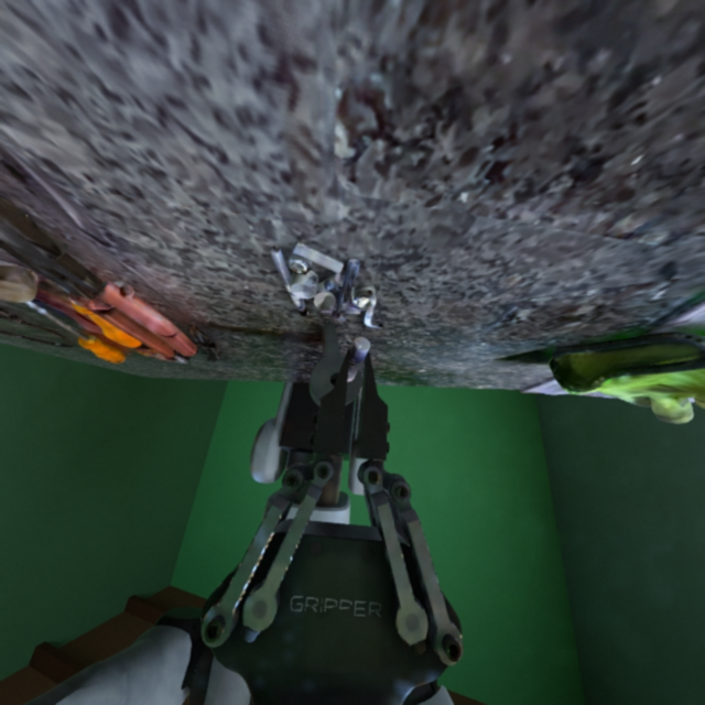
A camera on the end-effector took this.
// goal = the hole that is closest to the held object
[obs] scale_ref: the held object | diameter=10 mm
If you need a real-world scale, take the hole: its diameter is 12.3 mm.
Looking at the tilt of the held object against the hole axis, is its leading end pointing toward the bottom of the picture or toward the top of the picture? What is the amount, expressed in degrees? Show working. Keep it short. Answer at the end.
Leading end at x=347, y=375
30 mm back along its center line: x=356, y=356
If it were straight, that would be at x=355, y=364
The difference has a component of 9.0 px toward the top of the picture
At about 1.56 px/mm, that's 9.0 / 1.56 = 5.8 mm
Its tail end leans asin(5.8 / 30) = 11° that way, so its leading end points toward the bottom of the picture
Answer: 11 degrees down
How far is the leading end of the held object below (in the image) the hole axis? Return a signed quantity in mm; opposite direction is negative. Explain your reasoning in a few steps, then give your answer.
Leading end at x=347, y=375, hole at x=336, y=379
Gap along the axis ≈ 41.1 mm
Pushed straight in, it lands at x=339, y=385
Its miss has a component of 6.4 px toward the bottom of the picture
Scale that way ≈ 1.11 px/mm
Offset = 6.4 / 1.11 = 5.8 mm
Answer: 5.8
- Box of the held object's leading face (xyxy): [340, 369, 353, 382]
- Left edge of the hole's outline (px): x=330, y=379
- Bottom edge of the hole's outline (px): x=336, y=386
